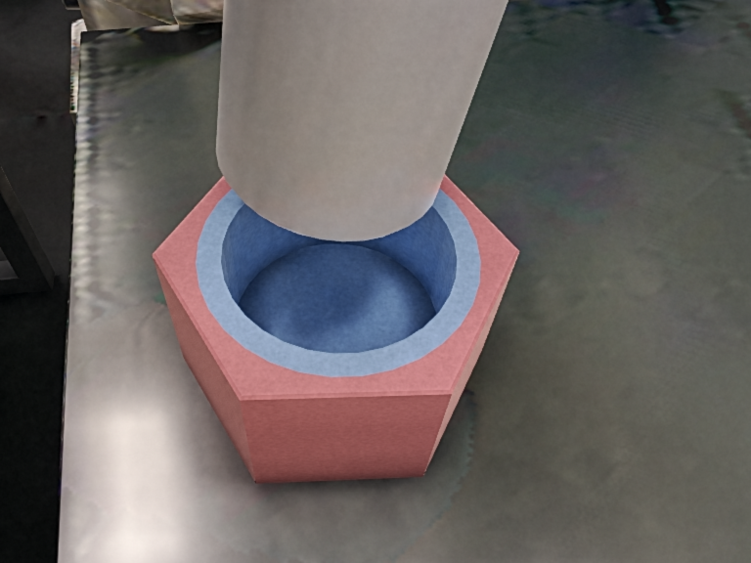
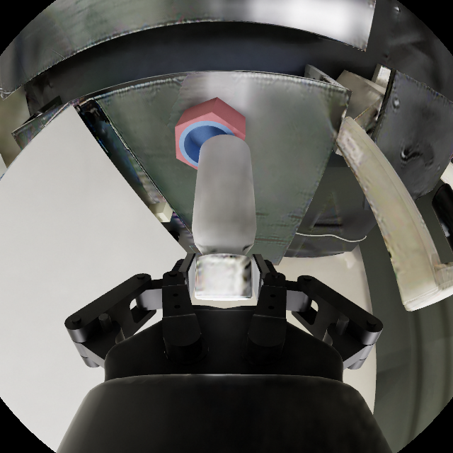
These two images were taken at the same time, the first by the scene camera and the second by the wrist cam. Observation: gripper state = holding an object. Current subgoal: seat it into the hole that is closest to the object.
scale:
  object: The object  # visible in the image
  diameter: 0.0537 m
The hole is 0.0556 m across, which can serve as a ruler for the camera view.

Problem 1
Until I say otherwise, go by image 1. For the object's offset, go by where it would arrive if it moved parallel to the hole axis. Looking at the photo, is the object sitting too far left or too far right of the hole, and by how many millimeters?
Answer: Too far left, 3.5 mm

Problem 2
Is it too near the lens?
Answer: No

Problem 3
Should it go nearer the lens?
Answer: Yes

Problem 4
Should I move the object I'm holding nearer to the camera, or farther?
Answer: I should move it nearer.

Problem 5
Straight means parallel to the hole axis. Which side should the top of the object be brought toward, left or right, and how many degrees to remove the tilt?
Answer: Left, 8°

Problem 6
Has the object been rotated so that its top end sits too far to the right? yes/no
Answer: yes

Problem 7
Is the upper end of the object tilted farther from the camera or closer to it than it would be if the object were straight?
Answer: farther

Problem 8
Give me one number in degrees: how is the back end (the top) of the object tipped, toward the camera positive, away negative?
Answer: -6°

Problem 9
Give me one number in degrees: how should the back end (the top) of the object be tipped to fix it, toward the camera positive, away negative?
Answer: +6°
